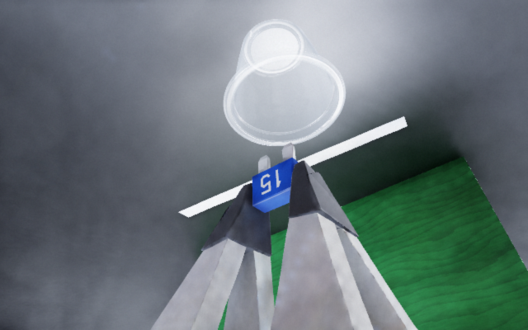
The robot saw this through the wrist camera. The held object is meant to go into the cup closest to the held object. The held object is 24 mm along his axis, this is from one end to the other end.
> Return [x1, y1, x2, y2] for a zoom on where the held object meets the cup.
[140, 30, 410, 300]
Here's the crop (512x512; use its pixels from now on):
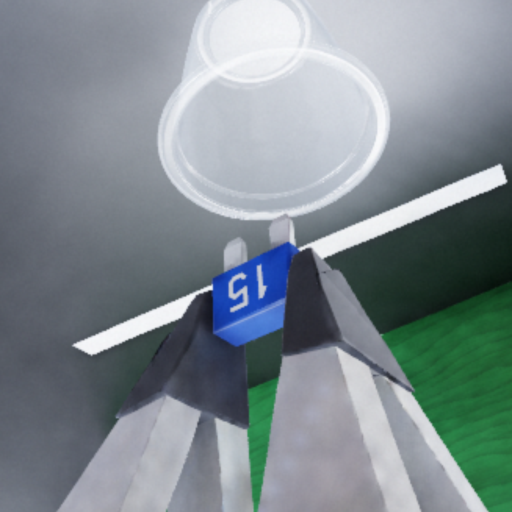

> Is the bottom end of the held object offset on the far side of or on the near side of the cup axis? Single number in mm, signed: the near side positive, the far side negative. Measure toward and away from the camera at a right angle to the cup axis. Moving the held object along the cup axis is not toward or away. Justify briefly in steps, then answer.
Leading end at [256, 228], cup at [274, 144]
Gap along the axis ≈ 0.6 mm
Pushed straight in, it lands at [256, 225]
Its miss has a component of 77.3 px to the far side
Scale that way ≈ 3.5 px/mm
Offset = 77.3 / 3.5 = 22.1 mm
Answer: -22.1

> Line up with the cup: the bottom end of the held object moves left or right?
right

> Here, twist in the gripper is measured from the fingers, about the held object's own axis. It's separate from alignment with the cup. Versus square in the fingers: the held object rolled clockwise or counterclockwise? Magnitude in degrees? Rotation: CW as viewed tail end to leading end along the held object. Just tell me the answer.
0°

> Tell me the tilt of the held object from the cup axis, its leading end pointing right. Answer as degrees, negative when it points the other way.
4

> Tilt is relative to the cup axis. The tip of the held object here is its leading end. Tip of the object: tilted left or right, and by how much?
Right by 4°

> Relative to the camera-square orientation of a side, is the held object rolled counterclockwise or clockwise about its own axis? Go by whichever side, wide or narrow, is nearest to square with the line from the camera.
counterclockwise

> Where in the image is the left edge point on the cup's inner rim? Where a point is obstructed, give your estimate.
[176, 161]

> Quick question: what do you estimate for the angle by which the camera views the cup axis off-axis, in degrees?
43°

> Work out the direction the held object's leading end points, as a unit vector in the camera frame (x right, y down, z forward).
[-0.03, -0.80, 0.60]

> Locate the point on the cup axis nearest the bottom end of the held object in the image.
[275, 146]

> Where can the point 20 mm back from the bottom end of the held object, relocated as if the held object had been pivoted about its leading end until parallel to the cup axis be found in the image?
[268, 305]
